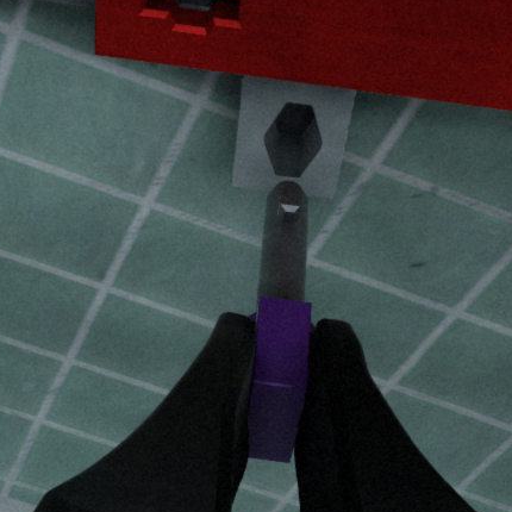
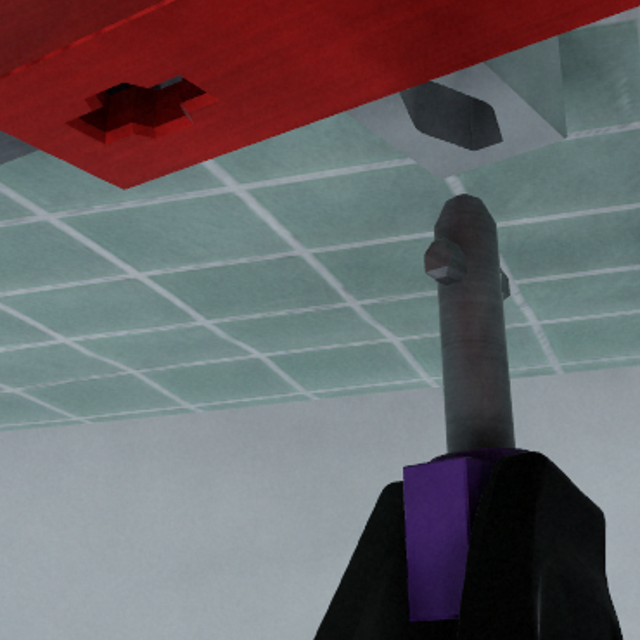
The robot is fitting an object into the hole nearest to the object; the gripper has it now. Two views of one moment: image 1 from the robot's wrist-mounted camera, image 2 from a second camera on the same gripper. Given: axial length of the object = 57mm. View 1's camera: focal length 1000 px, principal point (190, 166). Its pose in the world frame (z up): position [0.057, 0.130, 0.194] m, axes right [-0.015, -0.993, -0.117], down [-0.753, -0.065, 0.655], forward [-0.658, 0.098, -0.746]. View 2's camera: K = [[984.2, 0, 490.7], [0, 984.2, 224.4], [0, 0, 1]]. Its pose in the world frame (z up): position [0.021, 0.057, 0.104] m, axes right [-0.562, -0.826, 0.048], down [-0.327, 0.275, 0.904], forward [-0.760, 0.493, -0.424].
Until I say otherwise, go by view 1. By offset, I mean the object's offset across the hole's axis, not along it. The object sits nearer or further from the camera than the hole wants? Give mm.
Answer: Further, 2.1 mm.
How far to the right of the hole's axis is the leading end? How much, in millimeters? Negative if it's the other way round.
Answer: -0.3
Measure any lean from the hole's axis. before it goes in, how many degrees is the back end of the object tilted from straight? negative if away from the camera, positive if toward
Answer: -3.2°
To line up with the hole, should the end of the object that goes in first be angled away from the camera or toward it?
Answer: away
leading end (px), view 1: (288, 185)
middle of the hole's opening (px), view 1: (292, 141)
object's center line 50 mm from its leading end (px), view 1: (274, 391)
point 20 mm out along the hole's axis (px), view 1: (288, 204)
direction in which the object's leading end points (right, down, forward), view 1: [0.12, -0.70, 0.71]
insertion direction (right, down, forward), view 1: [0.12, -0.66, 0.75]
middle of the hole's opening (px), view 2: (453, 118)
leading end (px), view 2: (462, 196)
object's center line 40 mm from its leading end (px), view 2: (483, 477)
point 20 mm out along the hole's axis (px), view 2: (458, 241)
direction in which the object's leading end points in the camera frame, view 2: [-0.08, -0.92, 0.38]
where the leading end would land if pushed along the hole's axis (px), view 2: (460, 124)
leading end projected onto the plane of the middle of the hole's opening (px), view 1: (290, 148)
